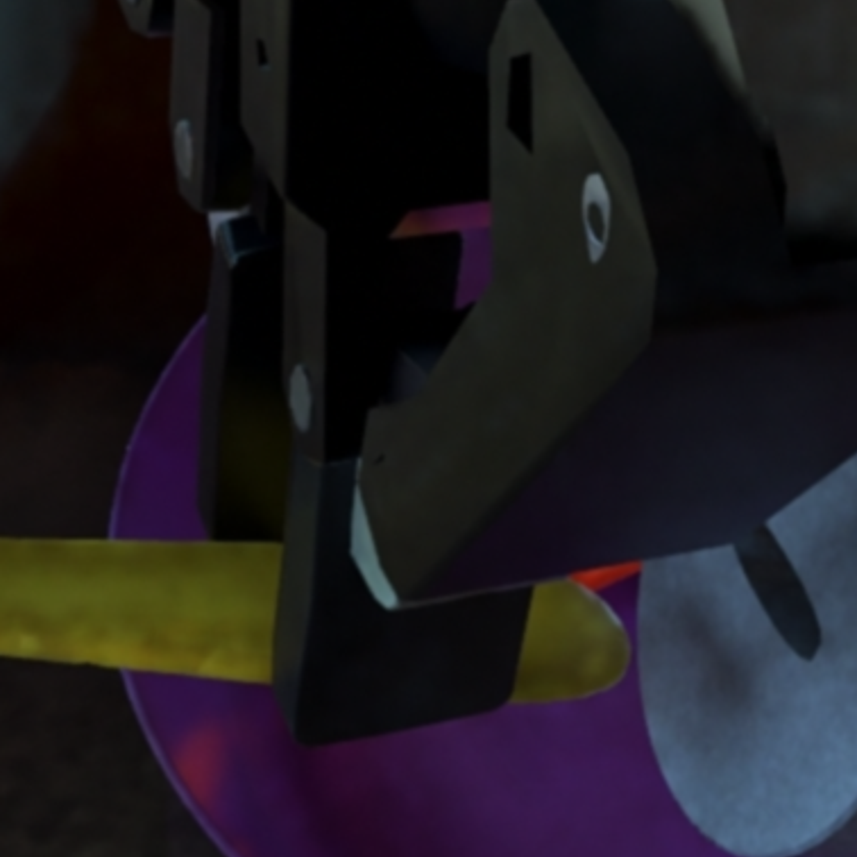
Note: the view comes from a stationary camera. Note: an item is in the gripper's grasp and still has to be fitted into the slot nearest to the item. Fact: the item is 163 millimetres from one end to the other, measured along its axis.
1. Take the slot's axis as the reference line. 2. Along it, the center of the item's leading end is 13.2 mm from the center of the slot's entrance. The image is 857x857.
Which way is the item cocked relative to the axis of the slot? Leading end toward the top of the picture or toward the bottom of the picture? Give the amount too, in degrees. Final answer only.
Up, 5 degrees

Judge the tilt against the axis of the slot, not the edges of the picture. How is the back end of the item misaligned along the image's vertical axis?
Tilted down

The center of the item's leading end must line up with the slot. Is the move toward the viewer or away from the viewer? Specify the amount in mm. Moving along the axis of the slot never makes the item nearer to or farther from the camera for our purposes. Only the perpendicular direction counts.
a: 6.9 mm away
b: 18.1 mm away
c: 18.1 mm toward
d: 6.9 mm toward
d

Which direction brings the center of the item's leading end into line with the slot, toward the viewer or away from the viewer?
Toward

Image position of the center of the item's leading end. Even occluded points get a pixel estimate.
(620, 630)

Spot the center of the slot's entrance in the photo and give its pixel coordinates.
(773, 580)

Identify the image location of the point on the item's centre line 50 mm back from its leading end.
(148, 615)

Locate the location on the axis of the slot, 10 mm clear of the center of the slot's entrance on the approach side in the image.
(690, 568)

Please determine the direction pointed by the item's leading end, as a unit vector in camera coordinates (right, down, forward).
[0.85, 0.03, 0.52]

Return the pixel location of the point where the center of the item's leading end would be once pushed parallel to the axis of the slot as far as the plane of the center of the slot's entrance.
(729, 644)
